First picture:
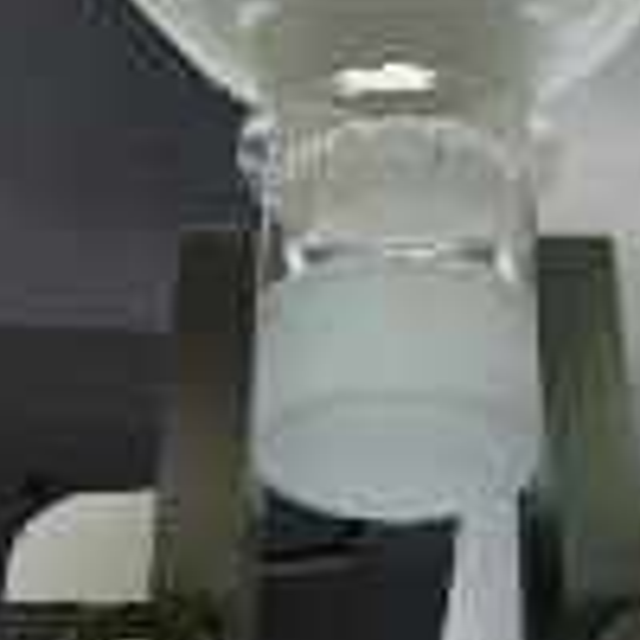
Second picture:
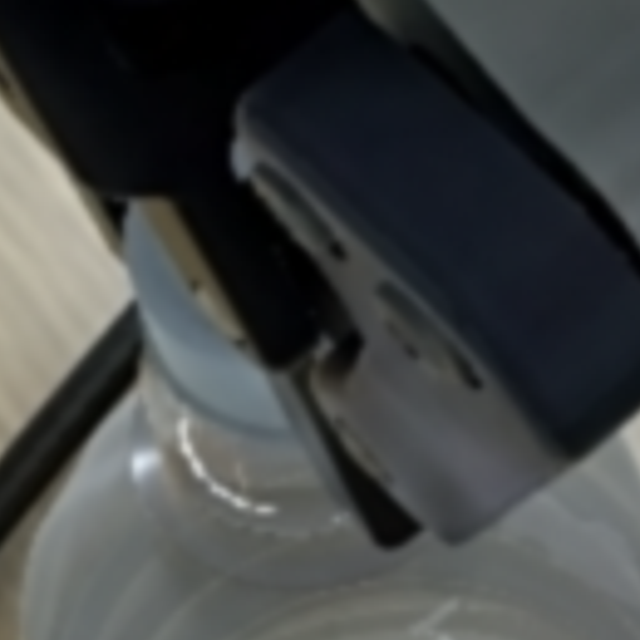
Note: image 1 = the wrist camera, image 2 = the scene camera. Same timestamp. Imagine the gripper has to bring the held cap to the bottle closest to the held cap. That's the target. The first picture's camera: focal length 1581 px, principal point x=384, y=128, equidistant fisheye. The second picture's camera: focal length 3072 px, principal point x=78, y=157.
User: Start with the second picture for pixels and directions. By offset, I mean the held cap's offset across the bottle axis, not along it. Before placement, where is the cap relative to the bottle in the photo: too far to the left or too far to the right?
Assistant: It's too far to the right.

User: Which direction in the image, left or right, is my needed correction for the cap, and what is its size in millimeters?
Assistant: Left, 3.2 mm

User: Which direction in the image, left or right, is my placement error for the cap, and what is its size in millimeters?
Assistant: Right, 3.2 mm

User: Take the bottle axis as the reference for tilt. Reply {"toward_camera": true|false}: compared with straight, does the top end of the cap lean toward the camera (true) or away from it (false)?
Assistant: {"toward_camera": true}

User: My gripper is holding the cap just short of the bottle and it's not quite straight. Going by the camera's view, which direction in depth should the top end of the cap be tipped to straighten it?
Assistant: Away from the camera

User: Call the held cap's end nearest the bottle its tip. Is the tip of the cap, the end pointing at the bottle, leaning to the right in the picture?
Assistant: Yes

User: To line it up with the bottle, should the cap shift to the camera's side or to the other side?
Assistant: the camera's side

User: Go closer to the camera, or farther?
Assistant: Closer.
